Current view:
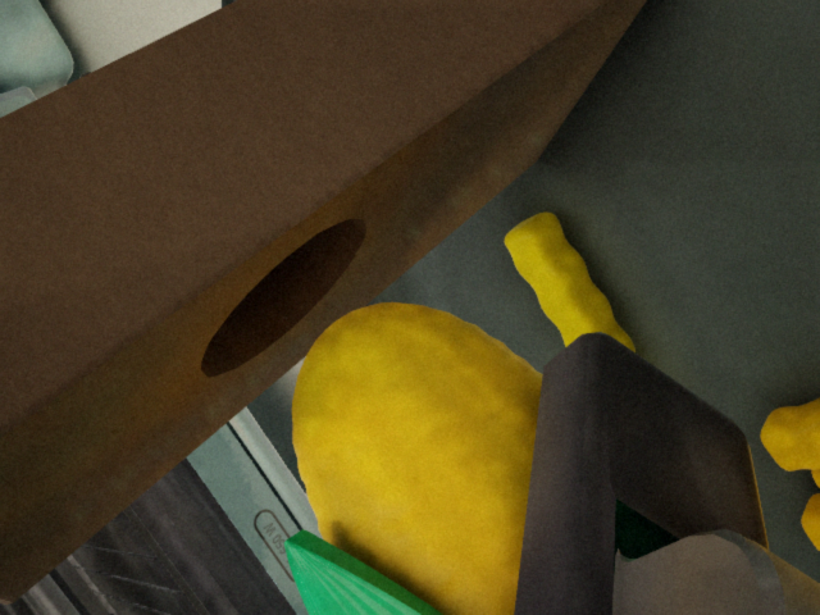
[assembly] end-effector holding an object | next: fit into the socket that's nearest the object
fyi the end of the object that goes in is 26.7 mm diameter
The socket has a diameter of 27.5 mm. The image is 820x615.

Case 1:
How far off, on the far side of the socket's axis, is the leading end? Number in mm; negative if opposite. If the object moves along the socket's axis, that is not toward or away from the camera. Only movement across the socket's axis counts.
+2.8
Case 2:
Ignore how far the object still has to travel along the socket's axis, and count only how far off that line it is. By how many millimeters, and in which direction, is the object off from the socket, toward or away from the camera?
2.8 mm away from the camera
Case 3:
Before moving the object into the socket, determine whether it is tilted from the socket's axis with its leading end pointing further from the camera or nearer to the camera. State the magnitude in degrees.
10 deg further
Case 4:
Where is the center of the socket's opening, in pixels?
[288, 298]
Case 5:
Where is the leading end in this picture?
[338, 325]
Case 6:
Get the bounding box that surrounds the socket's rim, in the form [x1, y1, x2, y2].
[200, 218, 365, 376]
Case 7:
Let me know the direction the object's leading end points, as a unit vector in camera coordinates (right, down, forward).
[-0.59, -0.75, 0.30]
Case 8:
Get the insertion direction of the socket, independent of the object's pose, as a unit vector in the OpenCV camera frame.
[-0.71, -0.70, 0.13]
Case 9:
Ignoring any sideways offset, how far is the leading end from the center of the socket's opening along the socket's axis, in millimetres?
6.4 mm
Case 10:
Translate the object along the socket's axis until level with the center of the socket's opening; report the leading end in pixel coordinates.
[304, 291]
